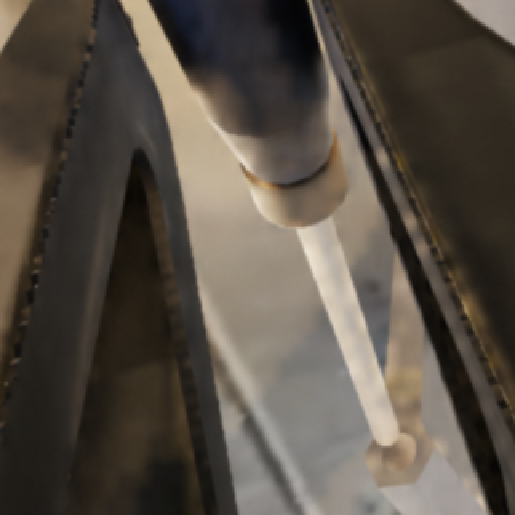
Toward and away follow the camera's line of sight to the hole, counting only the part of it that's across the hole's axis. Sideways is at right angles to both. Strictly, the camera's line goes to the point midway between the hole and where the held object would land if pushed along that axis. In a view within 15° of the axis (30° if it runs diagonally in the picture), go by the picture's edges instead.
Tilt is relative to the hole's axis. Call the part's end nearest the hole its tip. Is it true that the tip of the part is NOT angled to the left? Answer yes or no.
no
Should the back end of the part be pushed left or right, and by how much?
Left, 7°
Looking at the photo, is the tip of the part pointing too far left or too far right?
It's pointing too far left.
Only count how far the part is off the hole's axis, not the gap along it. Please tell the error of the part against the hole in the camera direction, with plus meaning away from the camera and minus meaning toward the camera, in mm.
+2.5 mm
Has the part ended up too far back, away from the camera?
Yes
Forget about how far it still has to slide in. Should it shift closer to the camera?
Yes
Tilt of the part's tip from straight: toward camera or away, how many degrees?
Away, 12°
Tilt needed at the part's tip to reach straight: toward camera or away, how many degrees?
Toward, 12°
